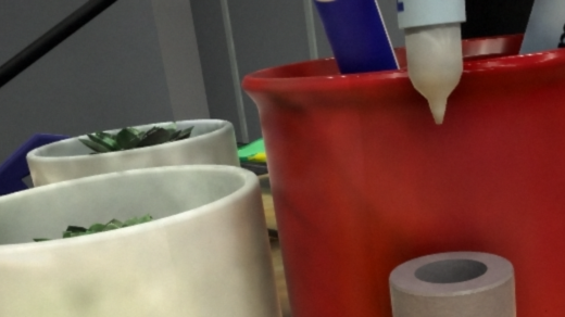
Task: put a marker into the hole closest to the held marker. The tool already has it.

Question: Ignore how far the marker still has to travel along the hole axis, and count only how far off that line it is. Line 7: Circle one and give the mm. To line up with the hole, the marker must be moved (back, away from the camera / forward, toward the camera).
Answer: Back, away from the camera, 4.1 mm

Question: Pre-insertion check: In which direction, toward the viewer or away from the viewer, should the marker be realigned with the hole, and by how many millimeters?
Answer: Away from the viewer, 4.1 mm

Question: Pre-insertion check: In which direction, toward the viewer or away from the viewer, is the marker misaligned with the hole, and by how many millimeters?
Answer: Toward the viewer, 4.1 mm

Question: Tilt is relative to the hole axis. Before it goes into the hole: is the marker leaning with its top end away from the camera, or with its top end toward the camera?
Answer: away

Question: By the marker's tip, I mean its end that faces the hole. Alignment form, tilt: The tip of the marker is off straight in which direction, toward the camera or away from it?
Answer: The tip is off straight by 2° toward the camera.
